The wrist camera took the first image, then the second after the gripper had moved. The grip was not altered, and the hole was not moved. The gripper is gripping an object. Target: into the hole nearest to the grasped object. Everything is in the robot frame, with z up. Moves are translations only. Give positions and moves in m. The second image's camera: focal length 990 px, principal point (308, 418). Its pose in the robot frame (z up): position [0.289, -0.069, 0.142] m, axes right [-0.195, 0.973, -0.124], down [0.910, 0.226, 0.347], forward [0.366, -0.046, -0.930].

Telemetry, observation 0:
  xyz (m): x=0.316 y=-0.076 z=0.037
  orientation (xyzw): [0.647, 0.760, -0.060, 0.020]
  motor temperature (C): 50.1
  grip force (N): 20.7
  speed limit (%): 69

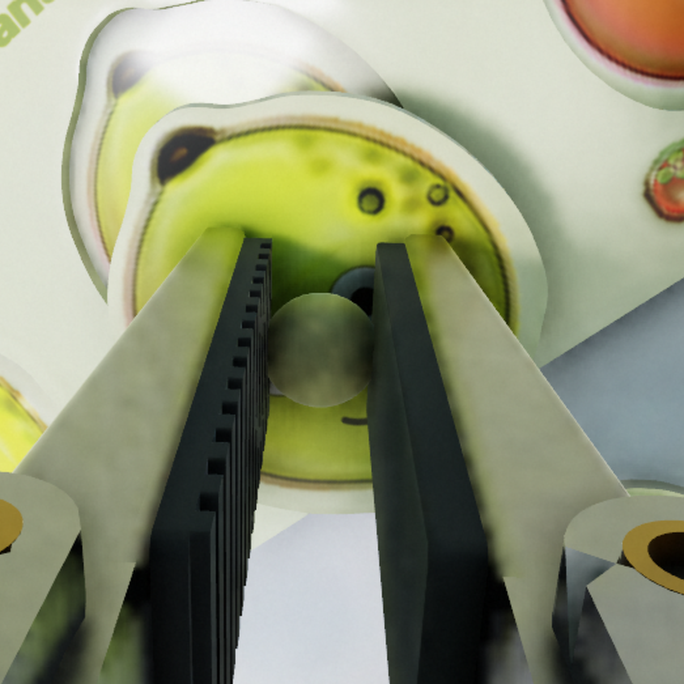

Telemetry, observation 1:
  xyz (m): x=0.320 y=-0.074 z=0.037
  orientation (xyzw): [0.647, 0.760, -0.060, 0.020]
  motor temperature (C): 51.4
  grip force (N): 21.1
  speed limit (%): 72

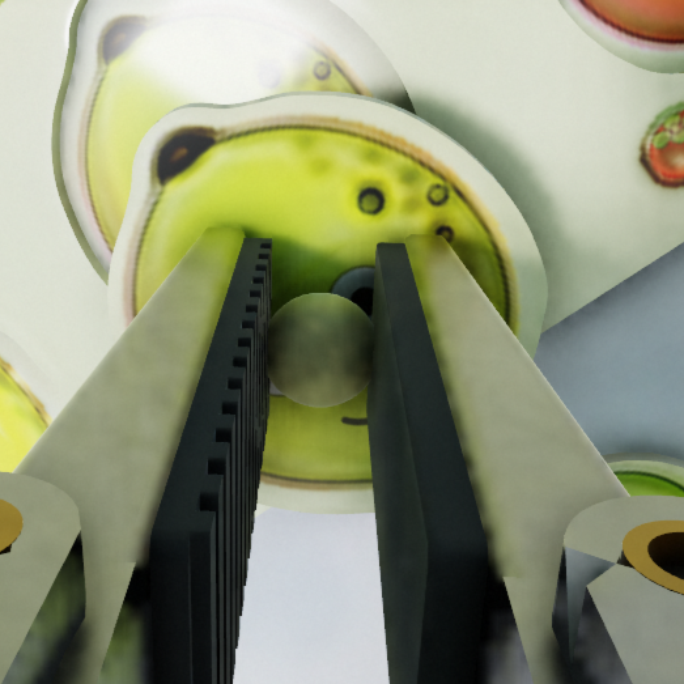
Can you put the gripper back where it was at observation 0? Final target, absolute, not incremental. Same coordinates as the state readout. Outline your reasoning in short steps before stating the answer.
Now at x=0.320 y=-0.074 z=0.037
Move by x=-0.004 y=-0.002 z=0.000
x: 0.320 - 0.004 = 0.316
y: -0.074 - 0.002 = -0.076
z: 0.037 + 0.000 = 0.037
=> x=0.316 y=-0.076 z=0.037
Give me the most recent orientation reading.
[0.647, 0.760, -0.060, 0.020]
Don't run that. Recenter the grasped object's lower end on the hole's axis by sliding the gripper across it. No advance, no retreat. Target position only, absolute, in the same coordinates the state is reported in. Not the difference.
x=0.309 y=-0.092 z=0.037
